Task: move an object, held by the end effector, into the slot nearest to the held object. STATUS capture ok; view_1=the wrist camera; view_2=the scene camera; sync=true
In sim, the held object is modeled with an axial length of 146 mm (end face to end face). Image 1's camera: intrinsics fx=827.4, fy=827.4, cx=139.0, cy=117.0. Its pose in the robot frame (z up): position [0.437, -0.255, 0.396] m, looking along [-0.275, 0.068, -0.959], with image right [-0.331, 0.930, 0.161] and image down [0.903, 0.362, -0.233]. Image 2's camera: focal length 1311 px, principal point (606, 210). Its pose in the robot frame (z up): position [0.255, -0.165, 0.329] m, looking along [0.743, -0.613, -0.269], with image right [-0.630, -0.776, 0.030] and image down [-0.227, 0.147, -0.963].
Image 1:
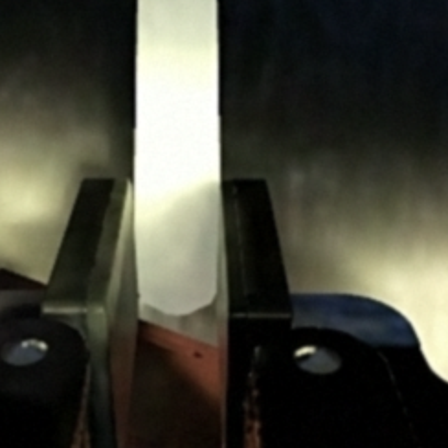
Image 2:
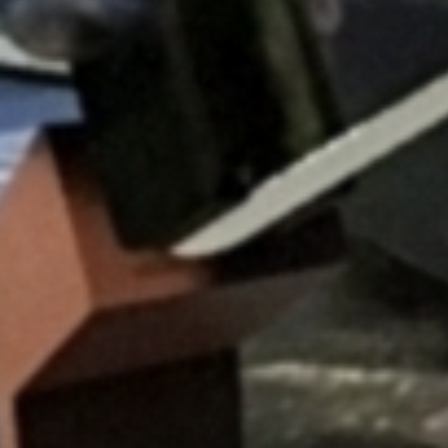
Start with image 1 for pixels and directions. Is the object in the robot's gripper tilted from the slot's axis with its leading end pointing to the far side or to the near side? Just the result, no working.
Far side
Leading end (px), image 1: (178, 312)
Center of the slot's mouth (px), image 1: (161, 342)
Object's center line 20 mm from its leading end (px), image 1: (175, 189)
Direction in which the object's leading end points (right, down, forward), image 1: [0.04, 0.94, 0.33]
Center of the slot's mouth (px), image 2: (177, 263)
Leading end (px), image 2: (186, 250)
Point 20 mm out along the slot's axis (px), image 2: (222, 219)
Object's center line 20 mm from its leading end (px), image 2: (284, 193)
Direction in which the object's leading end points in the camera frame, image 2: [-0.80, 0.40, 0.45]
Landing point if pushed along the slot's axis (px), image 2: (174, 263)
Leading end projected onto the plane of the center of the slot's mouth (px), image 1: (164, 344)

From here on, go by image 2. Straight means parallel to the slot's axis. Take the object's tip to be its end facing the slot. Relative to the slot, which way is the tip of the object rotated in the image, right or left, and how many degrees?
Left, 21 degrees

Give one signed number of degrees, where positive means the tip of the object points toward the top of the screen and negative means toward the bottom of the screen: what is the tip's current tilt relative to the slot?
-11

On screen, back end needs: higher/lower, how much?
Lower, 11°
